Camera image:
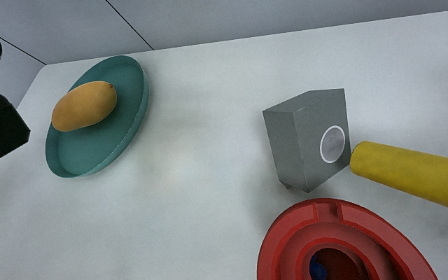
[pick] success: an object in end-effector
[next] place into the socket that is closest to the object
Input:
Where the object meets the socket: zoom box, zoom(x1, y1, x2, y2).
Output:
zoom(268, 70, 448, 250)
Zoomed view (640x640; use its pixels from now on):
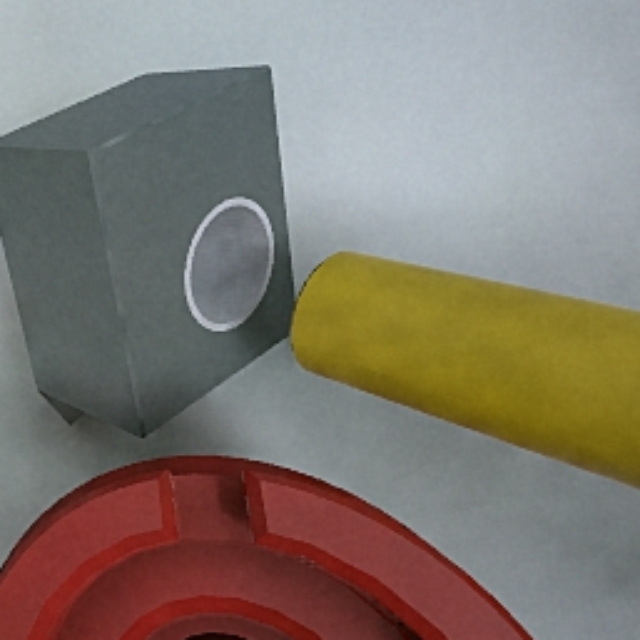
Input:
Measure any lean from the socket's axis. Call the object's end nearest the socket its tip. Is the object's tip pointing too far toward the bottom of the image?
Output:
No
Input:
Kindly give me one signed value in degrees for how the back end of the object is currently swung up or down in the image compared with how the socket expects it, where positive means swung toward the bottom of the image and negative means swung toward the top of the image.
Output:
+4°
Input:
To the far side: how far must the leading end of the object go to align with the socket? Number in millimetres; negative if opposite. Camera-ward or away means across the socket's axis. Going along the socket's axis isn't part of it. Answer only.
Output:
-0.8
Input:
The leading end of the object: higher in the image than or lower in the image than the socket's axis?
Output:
Lower
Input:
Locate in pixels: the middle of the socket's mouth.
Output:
(231, 265)
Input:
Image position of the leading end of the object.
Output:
(327, 311)
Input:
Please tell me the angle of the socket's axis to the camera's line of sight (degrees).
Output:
56
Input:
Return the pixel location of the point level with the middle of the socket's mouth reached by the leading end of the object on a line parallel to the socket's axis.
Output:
(228, 289)
